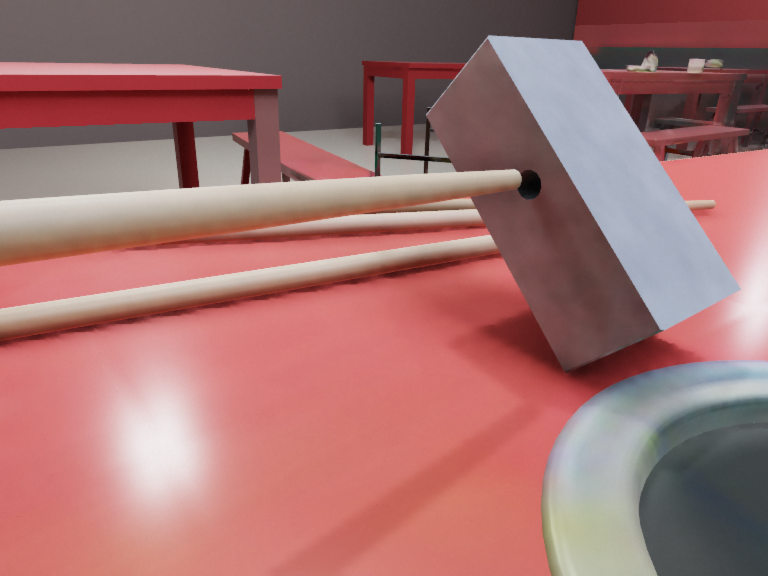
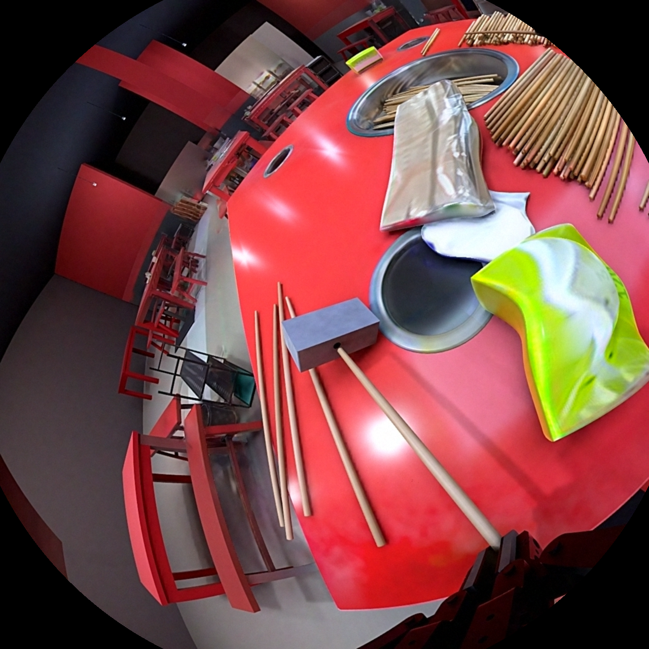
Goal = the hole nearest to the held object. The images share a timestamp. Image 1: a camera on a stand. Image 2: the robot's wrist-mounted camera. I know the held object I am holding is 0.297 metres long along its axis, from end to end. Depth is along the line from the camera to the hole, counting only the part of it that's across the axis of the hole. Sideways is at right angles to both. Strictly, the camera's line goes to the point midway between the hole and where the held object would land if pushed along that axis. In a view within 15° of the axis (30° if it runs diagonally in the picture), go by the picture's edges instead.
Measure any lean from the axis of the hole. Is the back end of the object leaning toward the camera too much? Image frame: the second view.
Yes
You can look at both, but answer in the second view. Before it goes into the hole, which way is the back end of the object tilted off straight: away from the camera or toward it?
The back end is tilted 5° toward the camera.
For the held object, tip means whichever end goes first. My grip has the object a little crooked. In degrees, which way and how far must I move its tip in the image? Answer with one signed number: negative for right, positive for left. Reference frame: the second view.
-3°
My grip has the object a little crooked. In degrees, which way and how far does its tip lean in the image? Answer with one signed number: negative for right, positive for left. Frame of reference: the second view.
3°
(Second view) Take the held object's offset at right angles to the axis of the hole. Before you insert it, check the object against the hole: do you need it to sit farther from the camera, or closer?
Farther
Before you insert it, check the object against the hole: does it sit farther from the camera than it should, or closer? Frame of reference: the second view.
Closer
